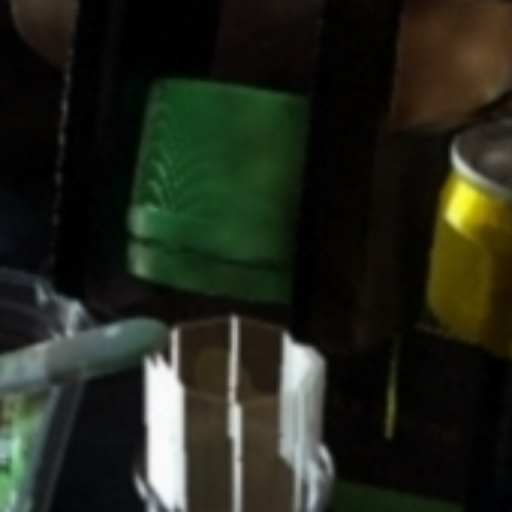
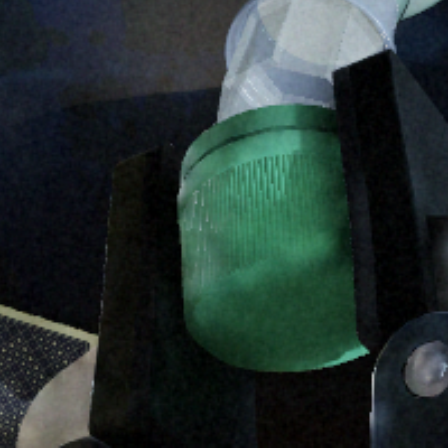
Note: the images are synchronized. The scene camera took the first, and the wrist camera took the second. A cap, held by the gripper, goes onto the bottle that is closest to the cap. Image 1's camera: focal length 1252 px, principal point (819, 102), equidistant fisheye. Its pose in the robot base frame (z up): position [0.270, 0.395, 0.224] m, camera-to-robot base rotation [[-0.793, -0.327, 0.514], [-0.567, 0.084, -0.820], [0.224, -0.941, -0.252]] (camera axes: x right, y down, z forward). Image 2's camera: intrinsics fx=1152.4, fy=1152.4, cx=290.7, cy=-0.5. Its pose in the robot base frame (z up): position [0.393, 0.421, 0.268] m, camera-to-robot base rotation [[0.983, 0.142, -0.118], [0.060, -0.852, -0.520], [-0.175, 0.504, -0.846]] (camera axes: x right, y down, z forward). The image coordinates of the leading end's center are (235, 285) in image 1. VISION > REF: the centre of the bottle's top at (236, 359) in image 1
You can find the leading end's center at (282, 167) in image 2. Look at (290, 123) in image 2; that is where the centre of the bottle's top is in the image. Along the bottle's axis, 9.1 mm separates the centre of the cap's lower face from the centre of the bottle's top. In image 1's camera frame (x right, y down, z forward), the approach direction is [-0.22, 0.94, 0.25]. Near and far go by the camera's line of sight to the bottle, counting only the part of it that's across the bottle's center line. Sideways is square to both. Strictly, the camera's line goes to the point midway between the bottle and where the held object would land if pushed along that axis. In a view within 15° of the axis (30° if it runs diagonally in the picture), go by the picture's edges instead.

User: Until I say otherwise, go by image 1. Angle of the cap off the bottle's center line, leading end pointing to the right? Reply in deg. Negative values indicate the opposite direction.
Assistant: -4
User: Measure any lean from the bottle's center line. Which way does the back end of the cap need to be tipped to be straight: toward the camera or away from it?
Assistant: The back end needs to be tipped toward the camera.
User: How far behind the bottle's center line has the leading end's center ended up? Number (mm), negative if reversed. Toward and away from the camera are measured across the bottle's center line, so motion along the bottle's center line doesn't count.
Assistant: 0
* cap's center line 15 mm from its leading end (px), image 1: (252, 149)
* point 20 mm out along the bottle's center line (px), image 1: (245, 196)
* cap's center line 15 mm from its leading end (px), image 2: (294, 274)
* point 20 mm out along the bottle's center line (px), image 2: (260, 227)
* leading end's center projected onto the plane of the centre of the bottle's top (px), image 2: (295, 123)
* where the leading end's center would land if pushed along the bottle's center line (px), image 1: (232, 356)
